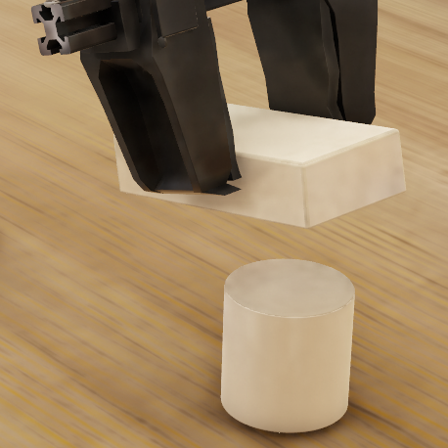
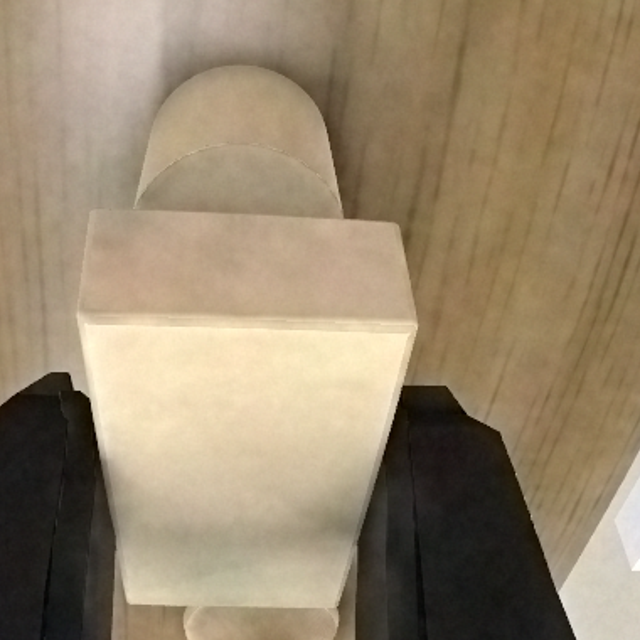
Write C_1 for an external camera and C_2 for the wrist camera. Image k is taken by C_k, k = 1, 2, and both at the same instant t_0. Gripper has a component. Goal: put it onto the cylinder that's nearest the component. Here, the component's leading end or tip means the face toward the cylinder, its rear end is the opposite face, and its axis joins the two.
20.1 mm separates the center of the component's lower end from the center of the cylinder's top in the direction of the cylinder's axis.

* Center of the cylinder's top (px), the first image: [289, 286]
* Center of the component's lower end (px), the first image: [259, 192]
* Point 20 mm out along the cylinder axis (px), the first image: [293, 205]
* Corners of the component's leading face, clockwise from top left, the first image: [119, 192], [213, 157], [406, 191], [310, 230]
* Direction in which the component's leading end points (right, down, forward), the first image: [0.12, 0.93, 0.34]
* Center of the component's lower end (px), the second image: [239, 401]
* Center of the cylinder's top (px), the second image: [237, 243]
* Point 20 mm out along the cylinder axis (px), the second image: [236, 335]
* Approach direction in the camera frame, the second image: [0.03, -0.66, 0.75]
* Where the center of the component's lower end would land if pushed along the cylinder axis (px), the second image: [239, 305]
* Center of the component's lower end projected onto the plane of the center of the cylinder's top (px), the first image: [256, 272]
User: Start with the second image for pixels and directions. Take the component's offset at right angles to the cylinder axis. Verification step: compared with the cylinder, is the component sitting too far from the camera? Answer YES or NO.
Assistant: YES
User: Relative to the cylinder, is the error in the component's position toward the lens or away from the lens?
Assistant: Away from the lens
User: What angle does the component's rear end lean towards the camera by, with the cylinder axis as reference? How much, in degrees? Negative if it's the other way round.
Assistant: -10
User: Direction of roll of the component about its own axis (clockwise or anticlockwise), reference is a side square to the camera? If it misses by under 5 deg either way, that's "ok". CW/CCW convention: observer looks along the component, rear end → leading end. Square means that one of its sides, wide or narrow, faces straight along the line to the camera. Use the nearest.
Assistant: ok
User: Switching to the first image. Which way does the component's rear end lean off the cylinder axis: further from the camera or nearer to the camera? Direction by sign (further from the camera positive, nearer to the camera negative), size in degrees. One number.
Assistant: 7
